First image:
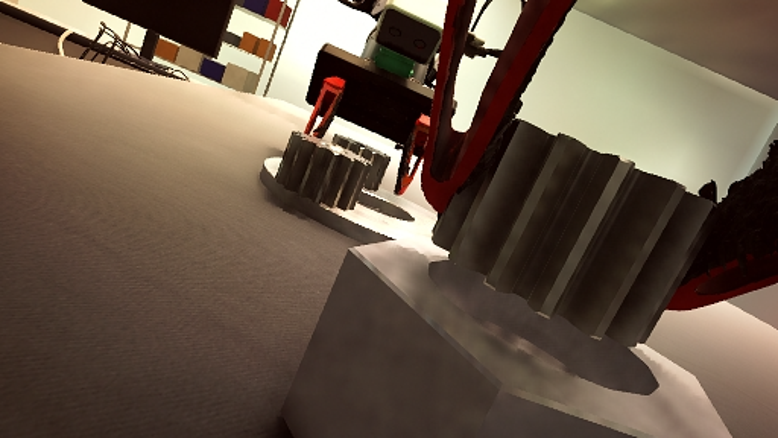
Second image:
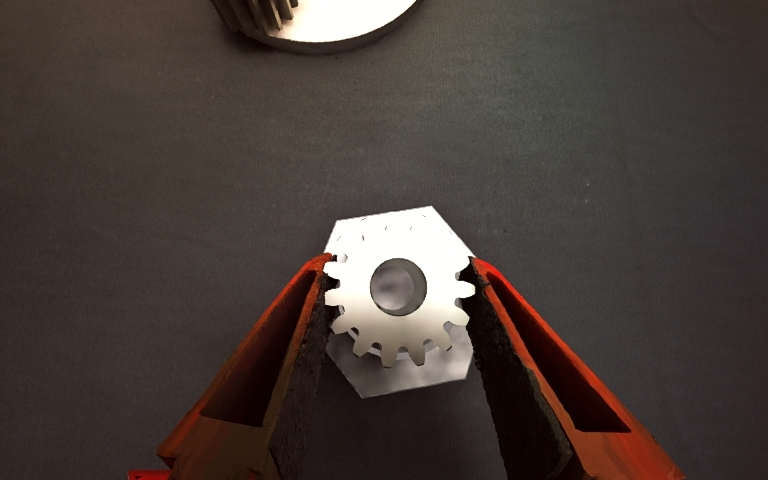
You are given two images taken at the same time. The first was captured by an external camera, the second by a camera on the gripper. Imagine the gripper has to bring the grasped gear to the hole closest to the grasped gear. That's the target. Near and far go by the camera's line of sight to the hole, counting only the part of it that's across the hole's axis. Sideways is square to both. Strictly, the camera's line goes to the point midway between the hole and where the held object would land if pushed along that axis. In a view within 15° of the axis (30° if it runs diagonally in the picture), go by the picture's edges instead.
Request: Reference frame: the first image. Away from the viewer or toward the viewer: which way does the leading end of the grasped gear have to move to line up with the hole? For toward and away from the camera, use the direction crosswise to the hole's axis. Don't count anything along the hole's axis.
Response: toward

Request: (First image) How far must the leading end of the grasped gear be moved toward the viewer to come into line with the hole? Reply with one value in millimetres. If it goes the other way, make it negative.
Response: 2

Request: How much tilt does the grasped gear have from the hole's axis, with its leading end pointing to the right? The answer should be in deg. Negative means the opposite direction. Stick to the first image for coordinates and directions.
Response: -1
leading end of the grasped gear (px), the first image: [530, 282]
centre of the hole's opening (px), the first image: [536, 316]
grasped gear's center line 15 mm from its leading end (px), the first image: [567, 211]
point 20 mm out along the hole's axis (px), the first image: [586, 219]
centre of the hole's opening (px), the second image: [398, 297]
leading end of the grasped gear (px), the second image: [392, 287]
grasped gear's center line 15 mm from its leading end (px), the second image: [395, 287]
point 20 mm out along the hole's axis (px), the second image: [403, 298]
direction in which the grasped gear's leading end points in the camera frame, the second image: [-0.04, 0.17, 0.99]
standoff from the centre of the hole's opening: 5 mm
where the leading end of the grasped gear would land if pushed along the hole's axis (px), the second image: [391, 287]
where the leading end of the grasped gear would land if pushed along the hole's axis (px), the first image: [519, 304]

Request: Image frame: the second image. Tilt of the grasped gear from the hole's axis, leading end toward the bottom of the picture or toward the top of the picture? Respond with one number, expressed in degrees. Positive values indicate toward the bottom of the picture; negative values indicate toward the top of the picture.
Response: 0

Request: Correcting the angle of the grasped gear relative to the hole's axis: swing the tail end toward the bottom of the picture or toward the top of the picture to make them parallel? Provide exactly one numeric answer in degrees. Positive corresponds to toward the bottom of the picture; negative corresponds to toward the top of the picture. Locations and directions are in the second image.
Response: 0
